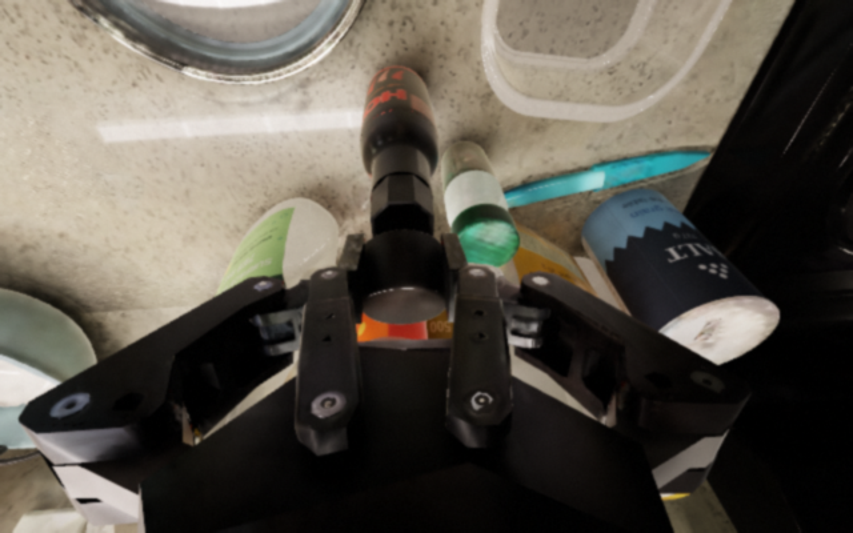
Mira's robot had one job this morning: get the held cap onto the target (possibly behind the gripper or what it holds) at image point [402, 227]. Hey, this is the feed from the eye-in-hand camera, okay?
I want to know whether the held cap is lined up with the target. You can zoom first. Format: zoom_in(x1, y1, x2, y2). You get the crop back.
zoom_in(310, 150, 460, 300)
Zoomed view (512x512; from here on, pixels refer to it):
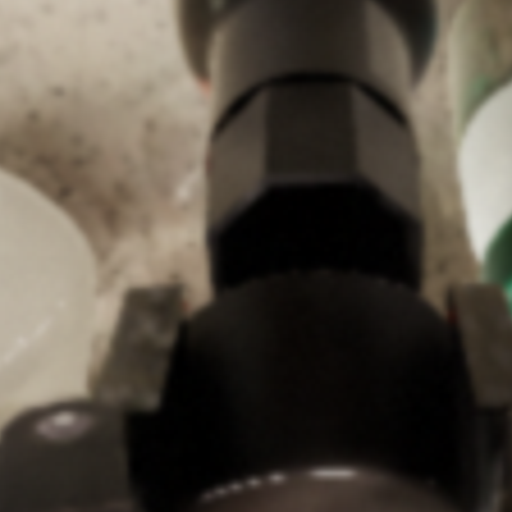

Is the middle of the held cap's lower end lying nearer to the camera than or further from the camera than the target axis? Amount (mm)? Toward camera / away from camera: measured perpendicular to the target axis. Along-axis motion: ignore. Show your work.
Leading end at (315, 354), target at (316, 264)
Gap along the axis ≈ 11.1 mm
Pushed straight on, it lands at (314, 298)
Its miss has a component of 33.9 px further from the camera
Scale that way ≈ 6.23 px/mm
Offset = 33.9 / 6.23 = 5.4 mm
Answer: further, 5.4 mm

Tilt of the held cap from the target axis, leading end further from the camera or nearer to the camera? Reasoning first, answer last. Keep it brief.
Leading end at (315, 354)
20 mm back along its center line: (318, 498)
If it were straight, that would be at (318, 471)
The difference has a component of 31.3 px further from the camera
At about 6.09 px/mm, that's 31.3 / 6.09 = 5.1 mm
Its back end leans asin(5.1 / 20) = 15° that way, so its leading end points nearer to the camera
Answer: nearer
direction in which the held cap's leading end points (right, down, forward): [-0.05, -0.84, 0.53]
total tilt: 15 degrees
